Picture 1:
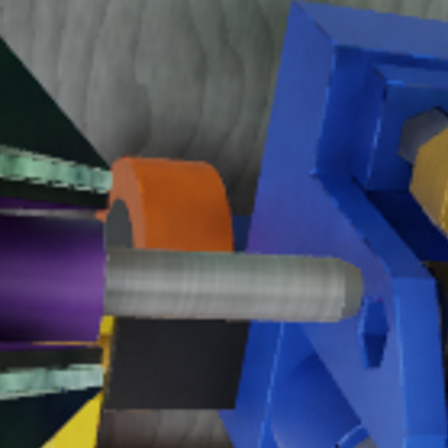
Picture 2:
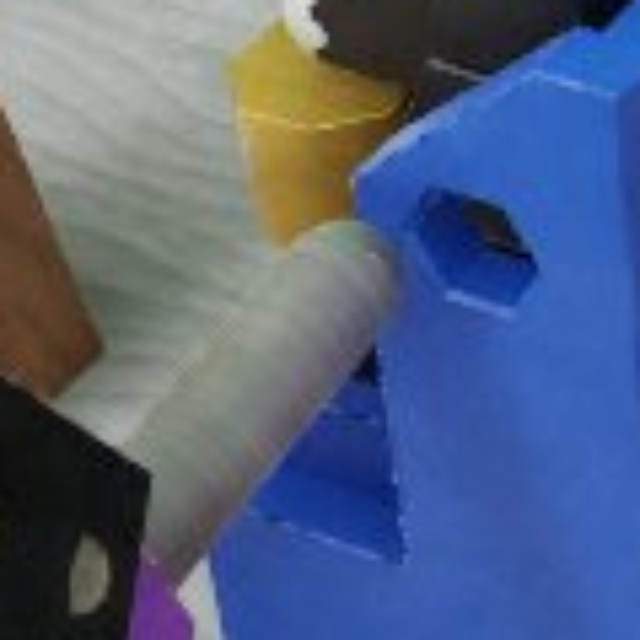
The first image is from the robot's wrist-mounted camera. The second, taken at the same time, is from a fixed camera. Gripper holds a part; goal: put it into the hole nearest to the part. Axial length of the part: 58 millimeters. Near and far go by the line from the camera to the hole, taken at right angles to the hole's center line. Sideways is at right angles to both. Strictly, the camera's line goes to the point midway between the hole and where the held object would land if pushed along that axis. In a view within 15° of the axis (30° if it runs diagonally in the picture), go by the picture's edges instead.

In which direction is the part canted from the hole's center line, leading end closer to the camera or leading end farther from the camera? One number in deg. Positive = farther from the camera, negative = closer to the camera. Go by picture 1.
-4
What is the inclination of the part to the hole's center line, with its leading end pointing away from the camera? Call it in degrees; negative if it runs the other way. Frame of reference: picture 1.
-4
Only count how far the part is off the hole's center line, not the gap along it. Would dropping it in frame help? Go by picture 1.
Yes
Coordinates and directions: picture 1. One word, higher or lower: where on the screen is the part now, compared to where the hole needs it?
higher
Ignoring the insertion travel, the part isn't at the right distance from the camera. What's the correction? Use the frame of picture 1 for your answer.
Move it farther from the camera.
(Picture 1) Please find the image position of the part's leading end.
(356, 290)
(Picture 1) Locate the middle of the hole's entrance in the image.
(373, 331)
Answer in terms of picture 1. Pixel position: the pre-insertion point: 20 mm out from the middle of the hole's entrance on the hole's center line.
(214, 327)
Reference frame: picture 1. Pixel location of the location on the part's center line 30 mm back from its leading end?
(99, 281)
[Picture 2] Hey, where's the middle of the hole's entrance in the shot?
(472, 252)
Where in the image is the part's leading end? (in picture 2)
(365, 255)
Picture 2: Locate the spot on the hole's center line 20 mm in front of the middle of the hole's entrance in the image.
(292, 444)
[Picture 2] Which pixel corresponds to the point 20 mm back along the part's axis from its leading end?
(190, 466)
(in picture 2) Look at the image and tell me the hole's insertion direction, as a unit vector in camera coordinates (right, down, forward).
[0.46, -0.55, 0.69]
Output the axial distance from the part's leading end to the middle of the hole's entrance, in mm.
3.5 mm
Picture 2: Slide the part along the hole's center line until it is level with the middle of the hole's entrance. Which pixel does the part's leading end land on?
(396, 223)
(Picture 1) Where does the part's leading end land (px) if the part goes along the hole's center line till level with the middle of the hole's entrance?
(383, 291)
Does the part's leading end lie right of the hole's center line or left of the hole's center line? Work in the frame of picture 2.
left
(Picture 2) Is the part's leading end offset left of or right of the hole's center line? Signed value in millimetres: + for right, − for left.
-4.8
